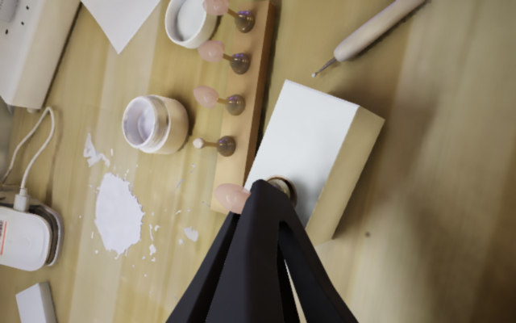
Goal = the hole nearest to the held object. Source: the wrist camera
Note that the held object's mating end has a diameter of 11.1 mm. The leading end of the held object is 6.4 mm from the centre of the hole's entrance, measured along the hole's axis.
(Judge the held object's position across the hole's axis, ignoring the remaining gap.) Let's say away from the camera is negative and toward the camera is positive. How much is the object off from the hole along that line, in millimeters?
+4 mm
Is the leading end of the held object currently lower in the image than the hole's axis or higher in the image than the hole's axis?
Higher
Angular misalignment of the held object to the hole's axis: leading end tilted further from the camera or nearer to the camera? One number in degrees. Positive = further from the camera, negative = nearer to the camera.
-4
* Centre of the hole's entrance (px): [277, 196]
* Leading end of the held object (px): [277, 194]
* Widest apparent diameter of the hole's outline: 40 px
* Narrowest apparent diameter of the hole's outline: 35 px
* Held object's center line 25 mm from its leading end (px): [232, 199]
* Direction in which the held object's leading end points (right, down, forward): [0.60, 0.02, 0.80]
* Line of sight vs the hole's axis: 30°
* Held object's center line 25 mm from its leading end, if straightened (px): [237, 199]
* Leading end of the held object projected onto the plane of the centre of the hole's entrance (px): [285, 193]
